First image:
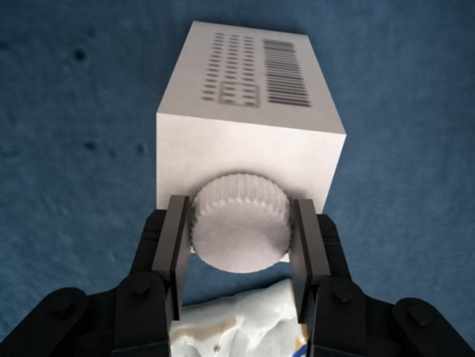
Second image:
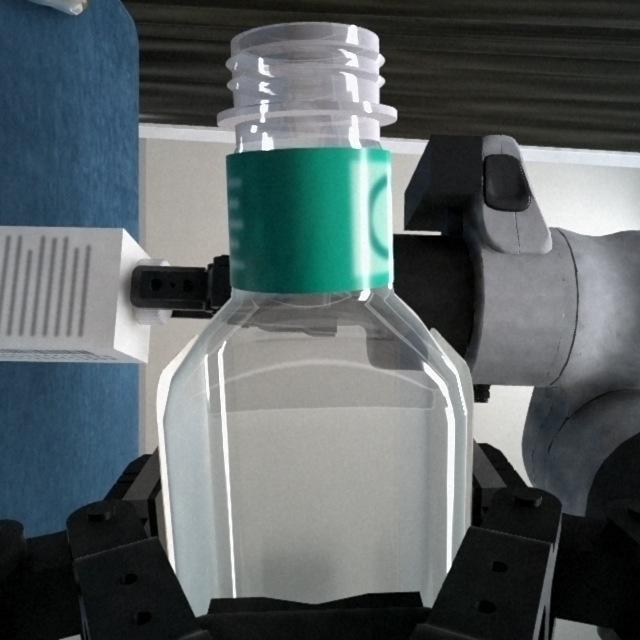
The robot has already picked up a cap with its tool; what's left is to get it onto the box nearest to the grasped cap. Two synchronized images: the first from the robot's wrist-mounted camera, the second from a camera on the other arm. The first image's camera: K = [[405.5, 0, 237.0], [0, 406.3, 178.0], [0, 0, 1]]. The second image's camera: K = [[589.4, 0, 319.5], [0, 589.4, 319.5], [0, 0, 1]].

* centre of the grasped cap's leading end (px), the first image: (241, 213)
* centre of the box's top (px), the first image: (240, 198)
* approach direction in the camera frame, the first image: [0.02, -0.59, 0.81]
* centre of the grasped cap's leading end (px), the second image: (141, 291)
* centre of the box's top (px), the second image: (136, 300)
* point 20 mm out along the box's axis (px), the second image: (172, 301)
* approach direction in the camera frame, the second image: [-1.00, -0.02, -0.01]
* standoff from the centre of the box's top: 3 mm
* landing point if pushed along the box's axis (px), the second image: (136, 291)
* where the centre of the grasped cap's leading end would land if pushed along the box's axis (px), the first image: (241, 208)

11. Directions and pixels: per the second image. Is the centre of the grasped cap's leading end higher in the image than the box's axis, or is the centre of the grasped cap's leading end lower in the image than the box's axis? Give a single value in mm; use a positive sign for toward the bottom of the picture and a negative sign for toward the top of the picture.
-5

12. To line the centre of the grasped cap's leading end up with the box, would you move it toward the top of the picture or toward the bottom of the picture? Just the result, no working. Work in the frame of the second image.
down

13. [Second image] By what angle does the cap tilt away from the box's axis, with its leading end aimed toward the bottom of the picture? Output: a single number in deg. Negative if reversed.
0

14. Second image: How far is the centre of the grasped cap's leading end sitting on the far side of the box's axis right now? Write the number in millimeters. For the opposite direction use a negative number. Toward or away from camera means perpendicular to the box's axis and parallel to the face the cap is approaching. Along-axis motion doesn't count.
0

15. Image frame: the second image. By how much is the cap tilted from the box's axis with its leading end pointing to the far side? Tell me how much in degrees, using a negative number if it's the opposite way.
+1
